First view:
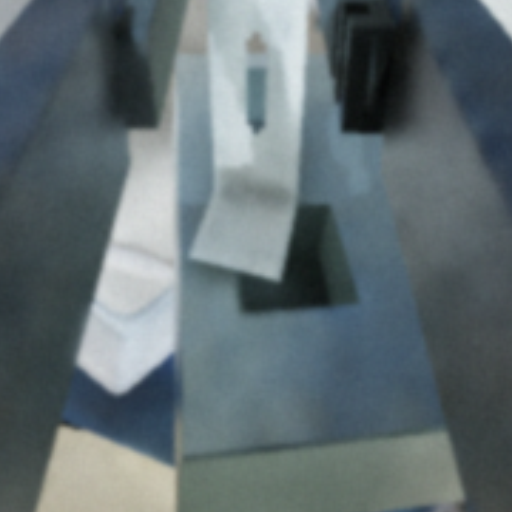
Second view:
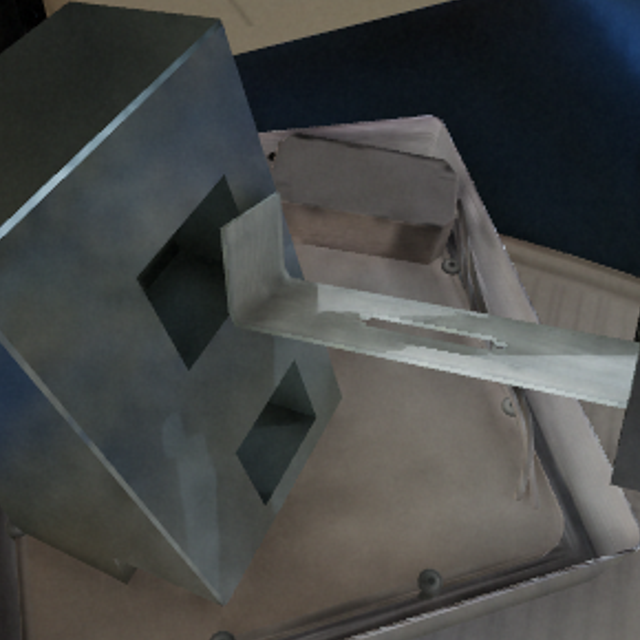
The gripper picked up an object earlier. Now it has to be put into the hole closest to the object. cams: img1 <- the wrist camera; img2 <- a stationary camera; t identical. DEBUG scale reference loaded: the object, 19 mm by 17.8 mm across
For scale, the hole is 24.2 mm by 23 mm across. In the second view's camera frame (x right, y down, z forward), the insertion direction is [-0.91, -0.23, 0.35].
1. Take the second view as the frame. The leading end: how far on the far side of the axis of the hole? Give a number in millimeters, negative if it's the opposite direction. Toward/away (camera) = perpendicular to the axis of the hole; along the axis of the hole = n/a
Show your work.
The second view: leading end at (253, 256), hole at (206, 274)
The first view: leading end at (245, 230), hole at (289, 253)
Let g be the gap along the axis, d the offset away from the second view's camera, and s the offset downward in the second view
s ≈ -4.9 mm
In the second view it looks 7.0 mm out along the axis: 0.82 g + 0.57 d + 0.01 s = 7.0
In the first view it looks -10.0 mm across the axis (right is positive): -0.85 d + 0.53 s = -10.0
Solving: g = 2.5 mm, d = 8.7 mm
So: 8.7
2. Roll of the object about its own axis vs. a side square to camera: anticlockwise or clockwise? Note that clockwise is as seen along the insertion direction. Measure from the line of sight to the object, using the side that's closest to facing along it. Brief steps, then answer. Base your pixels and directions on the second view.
Across its leading end, its midline runs from (250, 208) to (257, 301)
Square to the camera, that would run from (262, 206) to (245, 306)
So it's rolled about 28° anticlockwise
So: Anticlockwise
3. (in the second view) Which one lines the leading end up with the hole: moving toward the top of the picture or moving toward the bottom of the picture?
Down
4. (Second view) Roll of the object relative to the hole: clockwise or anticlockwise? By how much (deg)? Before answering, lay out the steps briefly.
Across its leading end, its midline runs from (250, 208) to (257, 301)
Matched to the hole, that would run from (240, 219) to (266, 290)
So it's rolled about 22° clockwise
So: Clockwise, 22 degrees
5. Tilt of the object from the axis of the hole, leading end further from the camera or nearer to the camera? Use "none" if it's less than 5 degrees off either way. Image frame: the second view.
none
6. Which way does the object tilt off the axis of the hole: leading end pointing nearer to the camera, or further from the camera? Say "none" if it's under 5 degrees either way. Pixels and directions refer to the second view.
none
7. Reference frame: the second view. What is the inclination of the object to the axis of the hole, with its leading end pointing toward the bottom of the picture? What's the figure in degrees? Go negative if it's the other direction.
3
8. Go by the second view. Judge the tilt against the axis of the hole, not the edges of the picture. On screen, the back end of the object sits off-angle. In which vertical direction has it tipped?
Up
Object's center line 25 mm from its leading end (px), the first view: (244, 144)
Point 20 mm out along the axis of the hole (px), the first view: (301, 187)
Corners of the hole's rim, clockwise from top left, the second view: (224, 174), (261, 271), (188, 371), (136, 278)
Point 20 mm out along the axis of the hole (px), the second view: (310, 301)
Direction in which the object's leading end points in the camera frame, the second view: [-0.94, -0.18, 0.29]
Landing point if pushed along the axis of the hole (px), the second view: (241, 253)
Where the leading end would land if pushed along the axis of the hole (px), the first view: (244, 238)
